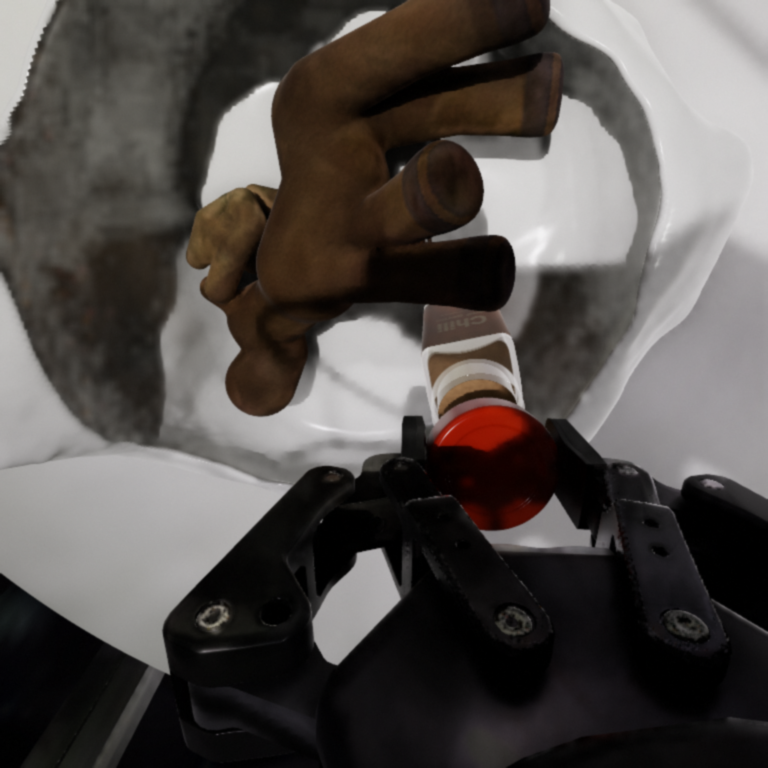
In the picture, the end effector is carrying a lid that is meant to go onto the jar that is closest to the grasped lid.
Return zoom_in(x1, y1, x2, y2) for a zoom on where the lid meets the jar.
zoom_in(370, 330, 590, 550)
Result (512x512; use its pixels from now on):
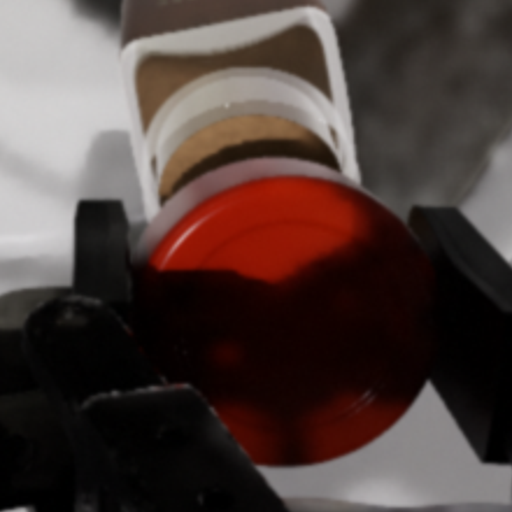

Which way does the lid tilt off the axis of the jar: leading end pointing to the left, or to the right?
Left

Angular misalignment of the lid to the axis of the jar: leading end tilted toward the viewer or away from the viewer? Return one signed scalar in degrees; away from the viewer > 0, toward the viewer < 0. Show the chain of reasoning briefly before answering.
Leading end at (268, 295)
10 mm back along its center line: (281, 316)
If it were straight, that would be at (275, 335)
The difference has a component of 16.1 px toward the viewer
At about 5.49 px/mm, that's 16.1 / 5.49 = 2.9 mm
Its rear end leans asin(2.9 / 10) = 17° that way, so its leading end points away from the viewer
Answer: 17
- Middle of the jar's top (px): (250, 196)
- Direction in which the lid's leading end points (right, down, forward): [0.04, -0.15, 0.99]
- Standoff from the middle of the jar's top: 26.8 mm
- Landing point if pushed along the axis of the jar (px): (253, 206)
